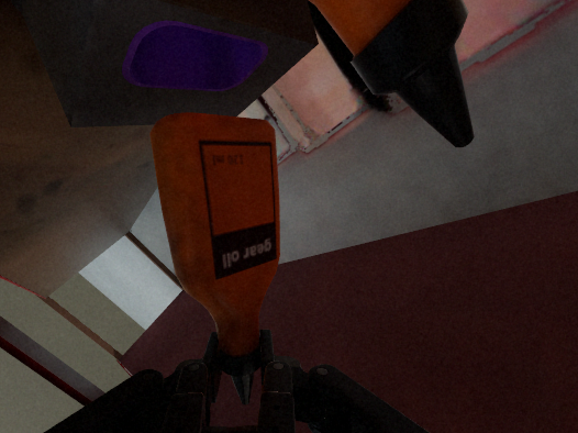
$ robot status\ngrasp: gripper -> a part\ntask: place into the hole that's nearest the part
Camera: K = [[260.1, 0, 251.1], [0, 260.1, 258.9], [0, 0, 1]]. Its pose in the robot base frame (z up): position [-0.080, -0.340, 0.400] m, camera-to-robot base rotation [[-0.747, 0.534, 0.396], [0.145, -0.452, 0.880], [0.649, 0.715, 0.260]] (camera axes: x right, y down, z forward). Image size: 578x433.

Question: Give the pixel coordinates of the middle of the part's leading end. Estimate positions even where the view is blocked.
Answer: (215, 122)

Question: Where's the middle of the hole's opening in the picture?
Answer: (201, 64)

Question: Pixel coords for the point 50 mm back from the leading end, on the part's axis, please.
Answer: (227, 232)

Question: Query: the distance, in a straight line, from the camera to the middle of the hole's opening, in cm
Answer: 14.1 cm

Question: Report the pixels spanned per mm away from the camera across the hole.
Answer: 1.4

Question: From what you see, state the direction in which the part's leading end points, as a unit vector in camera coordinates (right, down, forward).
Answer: [-0.08, -0.95, -0.30]

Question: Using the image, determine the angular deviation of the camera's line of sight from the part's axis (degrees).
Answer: 79.2°

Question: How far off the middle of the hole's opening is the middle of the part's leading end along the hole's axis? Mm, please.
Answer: 23.2 mm

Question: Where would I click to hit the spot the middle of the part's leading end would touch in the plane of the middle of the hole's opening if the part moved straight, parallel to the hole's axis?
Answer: (197, 69)

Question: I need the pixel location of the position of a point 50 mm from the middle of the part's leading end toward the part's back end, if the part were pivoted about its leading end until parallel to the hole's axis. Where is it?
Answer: (252, 228)

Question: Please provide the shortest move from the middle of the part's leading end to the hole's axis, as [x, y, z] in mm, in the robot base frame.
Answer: [-2.7, -1.4, 0.6]

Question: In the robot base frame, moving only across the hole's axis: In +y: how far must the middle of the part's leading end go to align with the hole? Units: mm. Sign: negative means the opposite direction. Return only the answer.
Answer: -1.4

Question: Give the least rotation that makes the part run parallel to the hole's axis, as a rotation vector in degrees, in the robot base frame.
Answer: [3, -16, -5]

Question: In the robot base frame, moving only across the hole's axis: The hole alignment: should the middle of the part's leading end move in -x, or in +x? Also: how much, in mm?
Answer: -x, 2.7 mm

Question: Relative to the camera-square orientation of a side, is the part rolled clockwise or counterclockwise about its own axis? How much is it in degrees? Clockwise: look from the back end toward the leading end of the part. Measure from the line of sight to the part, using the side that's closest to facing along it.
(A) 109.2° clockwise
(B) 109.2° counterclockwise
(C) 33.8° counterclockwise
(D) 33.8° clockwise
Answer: D

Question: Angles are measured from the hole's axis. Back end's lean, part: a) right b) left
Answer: b

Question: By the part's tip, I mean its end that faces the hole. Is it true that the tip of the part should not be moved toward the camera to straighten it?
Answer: Yes

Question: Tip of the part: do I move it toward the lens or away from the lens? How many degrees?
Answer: Away from the lens, 8.3°

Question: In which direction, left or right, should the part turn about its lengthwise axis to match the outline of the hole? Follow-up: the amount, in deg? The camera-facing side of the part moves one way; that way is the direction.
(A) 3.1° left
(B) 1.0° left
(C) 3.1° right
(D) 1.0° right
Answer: C

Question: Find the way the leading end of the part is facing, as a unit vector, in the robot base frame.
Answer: [-0.57, 0.16, -0.81]

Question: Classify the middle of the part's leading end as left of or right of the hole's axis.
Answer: left

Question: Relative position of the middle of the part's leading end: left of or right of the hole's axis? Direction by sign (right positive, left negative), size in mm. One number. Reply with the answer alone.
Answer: -2.3
